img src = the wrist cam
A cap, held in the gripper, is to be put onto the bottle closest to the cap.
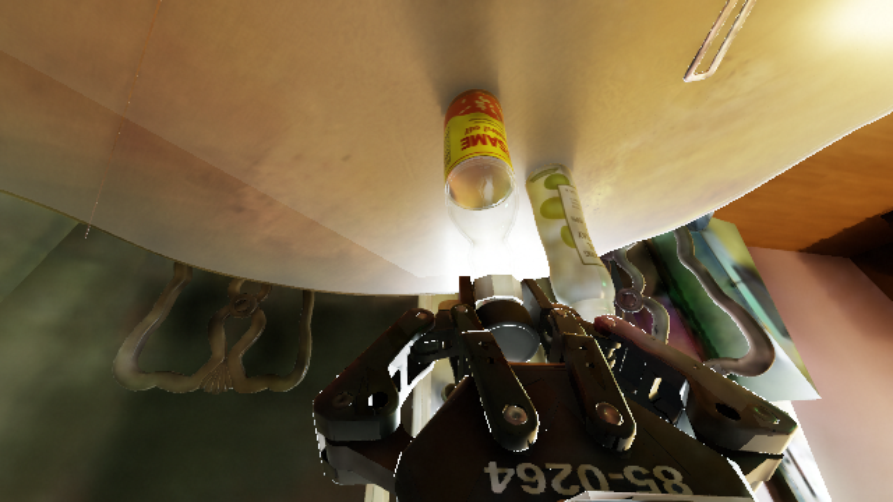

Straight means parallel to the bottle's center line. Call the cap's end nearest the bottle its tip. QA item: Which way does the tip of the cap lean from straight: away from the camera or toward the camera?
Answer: The tip leans 27° away from the camera.
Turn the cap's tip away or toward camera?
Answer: toward
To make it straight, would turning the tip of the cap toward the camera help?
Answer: Yes
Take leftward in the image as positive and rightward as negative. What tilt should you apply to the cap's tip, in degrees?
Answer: -5°
